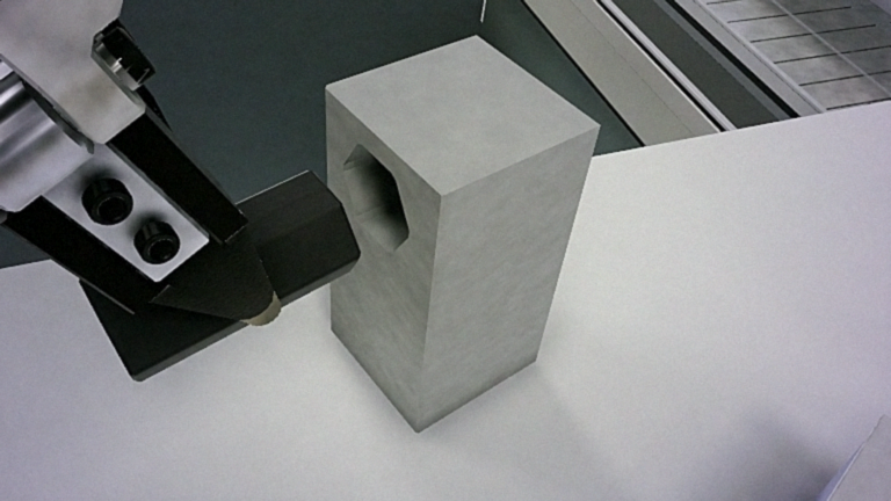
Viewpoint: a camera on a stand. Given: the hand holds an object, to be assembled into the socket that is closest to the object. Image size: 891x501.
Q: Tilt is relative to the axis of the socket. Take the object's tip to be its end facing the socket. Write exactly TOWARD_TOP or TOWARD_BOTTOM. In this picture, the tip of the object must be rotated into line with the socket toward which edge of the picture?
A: TOWARD_BOTTOM
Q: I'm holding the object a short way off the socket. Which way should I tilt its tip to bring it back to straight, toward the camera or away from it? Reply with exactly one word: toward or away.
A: away
